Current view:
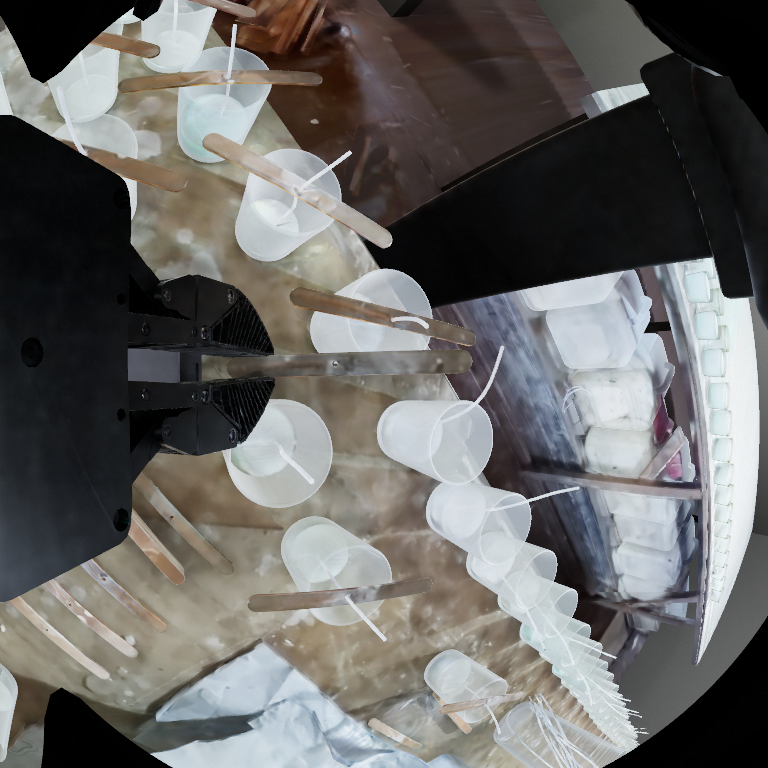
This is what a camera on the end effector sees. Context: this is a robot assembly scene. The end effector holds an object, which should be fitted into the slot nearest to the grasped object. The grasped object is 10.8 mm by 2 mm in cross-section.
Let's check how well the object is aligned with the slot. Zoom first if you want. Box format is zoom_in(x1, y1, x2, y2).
zoom_in(180, 280, 330, 430)
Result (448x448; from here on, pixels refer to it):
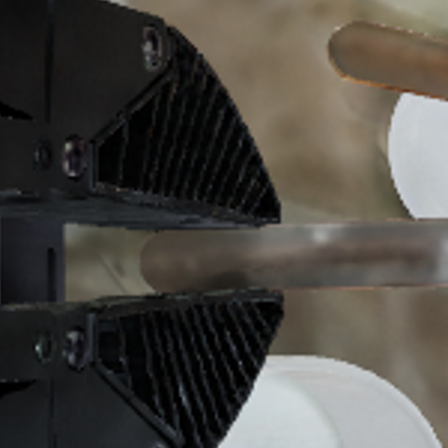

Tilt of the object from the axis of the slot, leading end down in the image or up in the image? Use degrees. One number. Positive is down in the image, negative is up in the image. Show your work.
Leading end at (140, 262)
30 mm back along its center line: (303, 256)
If it were straight, that would be at (308, 258)
The difference has a component of 1.8 px up in the image
At about 6.18 px/mm, that's 1.8 / 6.18 = 0.3 mm
Its tail end leans asin(0.3 / 30) = 1° that way, so its leading end points down in the image
Answer: 1

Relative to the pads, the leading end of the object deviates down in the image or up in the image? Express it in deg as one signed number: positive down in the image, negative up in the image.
0

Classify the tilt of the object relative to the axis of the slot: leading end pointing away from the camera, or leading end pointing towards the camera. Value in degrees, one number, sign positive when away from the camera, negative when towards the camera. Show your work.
If it were straight, the object would be seen about 67° from end-on
It's seen about 62° from end-on
Its tail end leans 67 - 62 = 5° towards the camera, so its leading end points away from the camera
Answer: 5

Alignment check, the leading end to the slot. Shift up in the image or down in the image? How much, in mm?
Down, 3.2 mm
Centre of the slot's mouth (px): (51, 284)
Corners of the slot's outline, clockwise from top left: (46, 248), (55, 249), (56, 319), (47, 319)
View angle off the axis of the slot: 63 degrees
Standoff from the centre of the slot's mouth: 16.5 mm
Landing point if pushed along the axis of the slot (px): (55, 265)
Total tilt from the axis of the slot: 6 degrees
